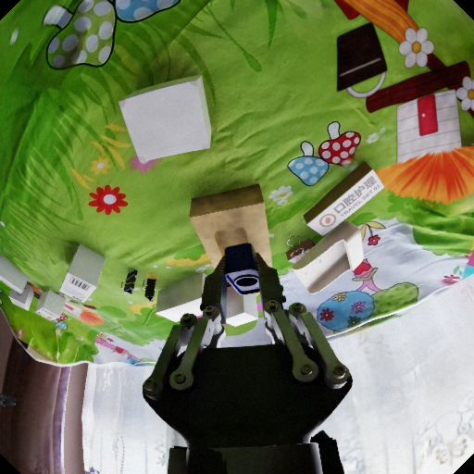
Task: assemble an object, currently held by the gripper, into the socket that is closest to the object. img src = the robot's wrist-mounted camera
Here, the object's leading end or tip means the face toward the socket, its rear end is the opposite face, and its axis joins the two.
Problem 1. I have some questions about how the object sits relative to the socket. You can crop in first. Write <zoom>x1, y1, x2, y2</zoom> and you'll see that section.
<zoom>190, 210, 300, 320</zoom>
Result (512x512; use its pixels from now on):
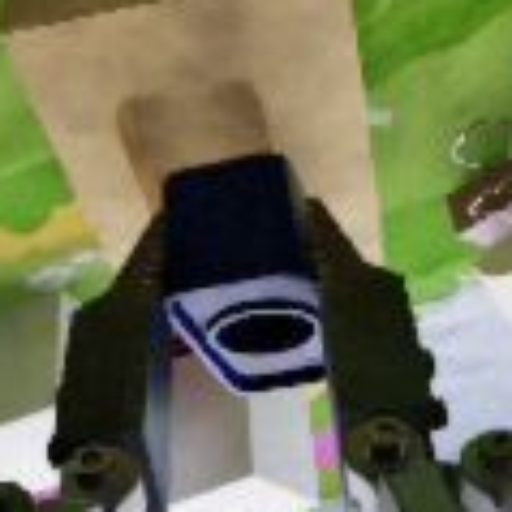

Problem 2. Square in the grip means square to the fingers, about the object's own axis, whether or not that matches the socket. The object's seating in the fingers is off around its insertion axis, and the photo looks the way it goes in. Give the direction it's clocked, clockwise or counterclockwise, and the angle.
counterclockwise, 11°

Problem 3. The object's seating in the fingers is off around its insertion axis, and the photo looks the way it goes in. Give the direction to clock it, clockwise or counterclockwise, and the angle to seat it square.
clockwise, 11°

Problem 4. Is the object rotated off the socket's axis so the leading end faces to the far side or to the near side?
near side

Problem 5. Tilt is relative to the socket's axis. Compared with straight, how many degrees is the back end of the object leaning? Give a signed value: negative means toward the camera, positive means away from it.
+6°

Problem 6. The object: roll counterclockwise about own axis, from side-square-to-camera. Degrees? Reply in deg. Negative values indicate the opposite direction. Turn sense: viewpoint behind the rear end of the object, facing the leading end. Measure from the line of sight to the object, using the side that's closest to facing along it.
13

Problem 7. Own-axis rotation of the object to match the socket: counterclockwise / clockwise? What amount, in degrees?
6 degrees clockwise
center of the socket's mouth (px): x=207, y=176
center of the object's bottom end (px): x=254, y=220
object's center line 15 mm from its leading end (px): x=261, y=292
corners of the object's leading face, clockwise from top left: x=152, y=169, x=285, y=139, x=339, y=263, x=229, y=285
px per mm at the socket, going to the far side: 3.3
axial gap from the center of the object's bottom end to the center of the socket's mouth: 11.8 mm
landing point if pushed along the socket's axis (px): x=249, y=172
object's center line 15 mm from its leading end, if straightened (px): x=261, y=288
